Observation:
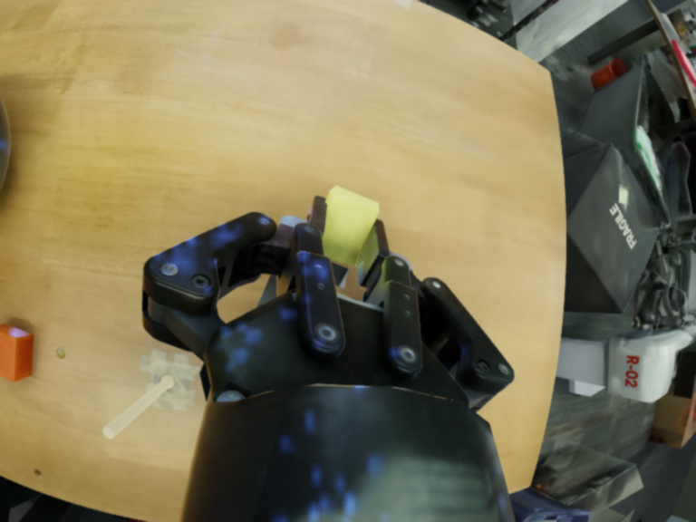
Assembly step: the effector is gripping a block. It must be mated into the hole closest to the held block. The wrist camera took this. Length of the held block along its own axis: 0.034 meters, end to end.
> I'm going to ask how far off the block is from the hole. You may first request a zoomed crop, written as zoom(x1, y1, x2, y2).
zoom(280, 170, 420, 310)
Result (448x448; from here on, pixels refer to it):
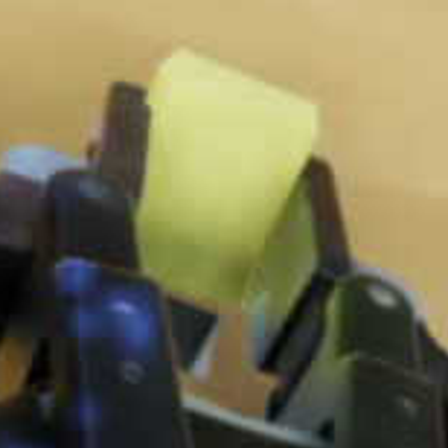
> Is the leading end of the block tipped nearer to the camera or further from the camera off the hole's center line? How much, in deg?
Nearer, 1°
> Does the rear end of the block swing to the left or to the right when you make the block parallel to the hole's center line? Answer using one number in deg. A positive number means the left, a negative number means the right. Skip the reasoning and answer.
-4
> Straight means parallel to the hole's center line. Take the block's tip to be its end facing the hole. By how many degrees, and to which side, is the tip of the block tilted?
4° to the right
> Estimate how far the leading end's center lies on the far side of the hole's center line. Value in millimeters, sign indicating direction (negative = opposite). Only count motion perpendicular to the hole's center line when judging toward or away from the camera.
1.6
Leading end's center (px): [169, 260]
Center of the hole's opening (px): [139, 314]
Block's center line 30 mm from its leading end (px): [235, 106]
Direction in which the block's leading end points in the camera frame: [-0.39, 0.87, 0.32]
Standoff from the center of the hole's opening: 11.0 mm
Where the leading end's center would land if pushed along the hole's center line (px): [142, 312]
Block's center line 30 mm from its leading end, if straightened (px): [246, 111]
